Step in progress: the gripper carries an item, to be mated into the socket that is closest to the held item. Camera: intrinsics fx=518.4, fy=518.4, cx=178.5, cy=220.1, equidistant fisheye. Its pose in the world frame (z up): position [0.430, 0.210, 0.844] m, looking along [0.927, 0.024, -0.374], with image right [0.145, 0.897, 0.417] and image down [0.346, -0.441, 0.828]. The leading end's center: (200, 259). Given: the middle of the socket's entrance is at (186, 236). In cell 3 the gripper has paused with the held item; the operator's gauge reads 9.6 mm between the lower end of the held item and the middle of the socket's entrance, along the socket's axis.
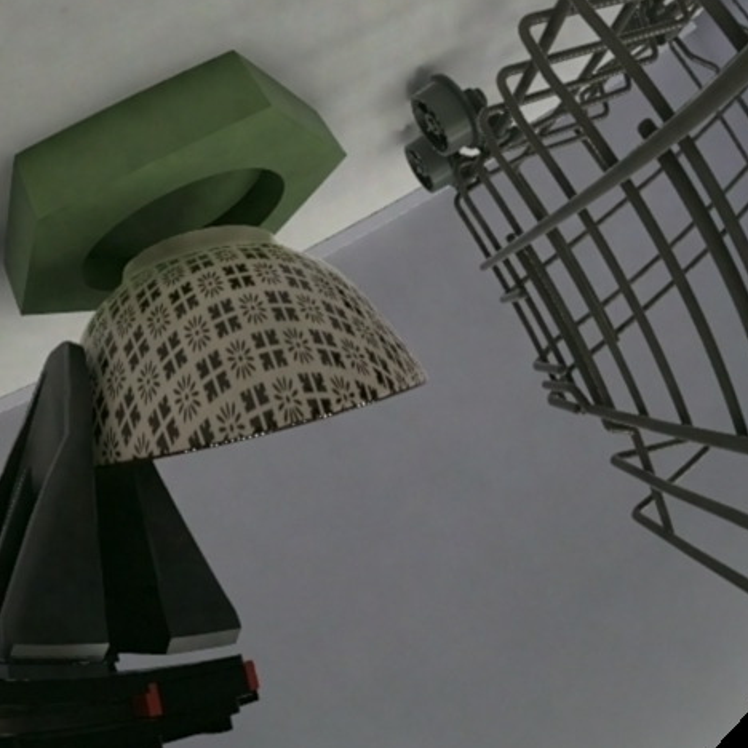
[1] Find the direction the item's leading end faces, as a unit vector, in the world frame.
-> [0.05, 0.21, -0.98]
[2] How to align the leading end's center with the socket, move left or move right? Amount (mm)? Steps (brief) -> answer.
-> Leading end at (200, 259), socket at (186, 236)
Gap along the axis ≈ 9.6 mm
Pushed straight in, it lands at (188, 236)
Its miss has a component of 2.0 px right
Scale that way ≈ 2.89 px/mm
Offset = 2.0 / 2.89 = 0.7 mm
Answer: left, 0.7 mm
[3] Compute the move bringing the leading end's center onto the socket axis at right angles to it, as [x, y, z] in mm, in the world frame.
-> [0.0, -0.7, 0.0]
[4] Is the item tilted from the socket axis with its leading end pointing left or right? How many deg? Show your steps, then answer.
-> Leading end at (200, 259)
50 mm back along its center line: (235, 404)
If it were straight, that would be at (267, 392)
The difference has a component of 33.4 px left
At about 3.17 px/mm, that's 33.4 / 3.17 = 10.5 mm
Its tail end leans asin(10.5 / 50) = 12° that way, so its leading end points right
Answer: right, 12°
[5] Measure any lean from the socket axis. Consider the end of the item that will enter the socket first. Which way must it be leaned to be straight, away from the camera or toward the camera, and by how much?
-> Toward the camera, 3°
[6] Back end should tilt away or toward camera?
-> away
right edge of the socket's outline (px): (284, 187)
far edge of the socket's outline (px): (200, 265)
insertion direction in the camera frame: [-0.42, -0.83, 0.37]
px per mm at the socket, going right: 2.9
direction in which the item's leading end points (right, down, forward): [-0.21, -0.88, 0.42]
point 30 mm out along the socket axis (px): (224, 313)
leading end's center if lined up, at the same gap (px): (198, 260)
